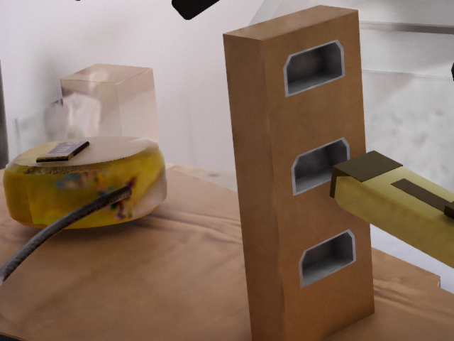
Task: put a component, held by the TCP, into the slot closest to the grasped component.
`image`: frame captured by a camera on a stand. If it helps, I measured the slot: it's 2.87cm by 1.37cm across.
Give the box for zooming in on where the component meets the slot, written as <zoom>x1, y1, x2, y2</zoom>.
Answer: <zoom>244, 80, 454, 290</zoom>
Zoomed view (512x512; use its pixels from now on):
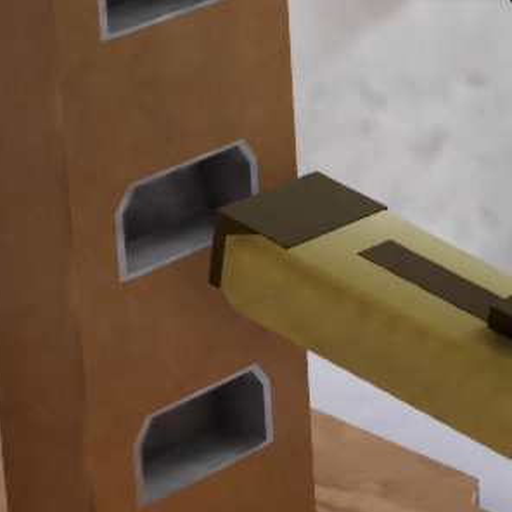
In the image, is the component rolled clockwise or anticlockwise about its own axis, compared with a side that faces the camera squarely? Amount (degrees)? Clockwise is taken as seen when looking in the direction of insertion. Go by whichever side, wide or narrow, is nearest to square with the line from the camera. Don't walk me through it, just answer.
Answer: anticlockwise, 34 degrees
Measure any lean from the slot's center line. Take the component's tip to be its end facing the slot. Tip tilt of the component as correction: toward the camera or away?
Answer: As correction, the tip should be tilted 4° away from the camera.
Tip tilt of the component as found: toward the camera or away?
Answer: As found, the tip is tilted 4° toward the camera.
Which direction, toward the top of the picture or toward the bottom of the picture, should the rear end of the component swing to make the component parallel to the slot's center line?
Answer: up
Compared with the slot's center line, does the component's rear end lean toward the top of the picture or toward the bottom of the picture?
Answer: down
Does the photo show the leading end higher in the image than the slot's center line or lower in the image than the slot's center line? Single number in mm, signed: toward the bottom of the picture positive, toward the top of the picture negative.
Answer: 0
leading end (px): (262, 226)
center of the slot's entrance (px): (188, 207)
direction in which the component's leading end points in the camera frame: [-0.65, -0.39, 0.65]
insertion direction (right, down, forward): [-0.66, -0.20, 0.72]
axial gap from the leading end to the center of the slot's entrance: 15 mm
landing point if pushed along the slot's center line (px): (190, 206)
